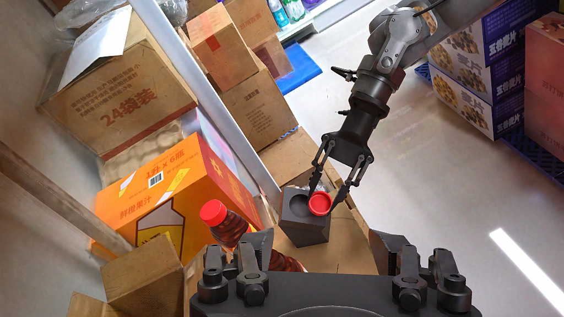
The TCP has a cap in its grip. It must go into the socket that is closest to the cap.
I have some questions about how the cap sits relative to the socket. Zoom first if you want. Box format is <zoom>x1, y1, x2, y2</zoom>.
<zoom>250, 150, 350, 250</zoom>
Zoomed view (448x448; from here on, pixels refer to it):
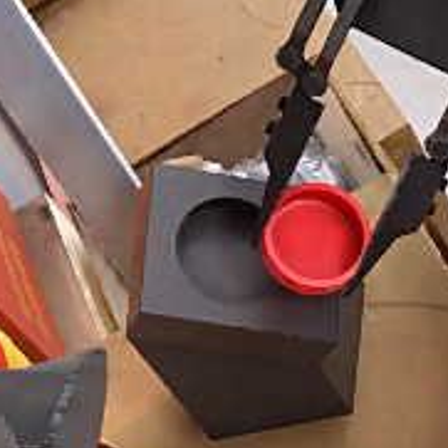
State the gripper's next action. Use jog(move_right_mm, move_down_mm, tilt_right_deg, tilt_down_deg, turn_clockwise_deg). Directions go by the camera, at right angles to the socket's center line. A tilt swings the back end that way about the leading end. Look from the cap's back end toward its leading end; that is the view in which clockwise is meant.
jog(-26.4, -3.4, 8, -9, 0)
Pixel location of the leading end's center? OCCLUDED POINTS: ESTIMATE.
[310, 245]
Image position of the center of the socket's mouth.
[231, 249]
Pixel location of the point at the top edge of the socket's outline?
[230, 197]
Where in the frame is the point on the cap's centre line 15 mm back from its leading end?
[316, 236]
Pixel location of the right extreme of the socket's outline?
[286, 253]
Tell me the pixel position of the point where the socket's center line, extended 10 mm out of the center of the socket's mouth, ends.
[237, 240]
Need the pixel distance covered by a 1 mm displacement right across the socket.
2.5
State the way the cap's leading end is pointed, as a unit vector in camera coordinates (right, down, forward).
[-0.05, 0.34, 0.94]
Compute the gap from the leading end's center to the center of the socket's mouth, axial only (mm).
18.5 mm
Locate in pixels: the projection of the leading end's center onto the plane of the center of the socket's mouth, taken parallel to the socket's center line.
[297, 262]
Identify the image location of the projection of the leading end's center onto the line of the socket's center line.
[242, 232]
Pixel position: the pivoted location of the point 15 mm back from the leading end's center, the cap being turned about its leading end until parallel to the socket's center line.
[321, 230]
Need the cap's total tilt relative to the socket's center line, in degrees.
12 deg
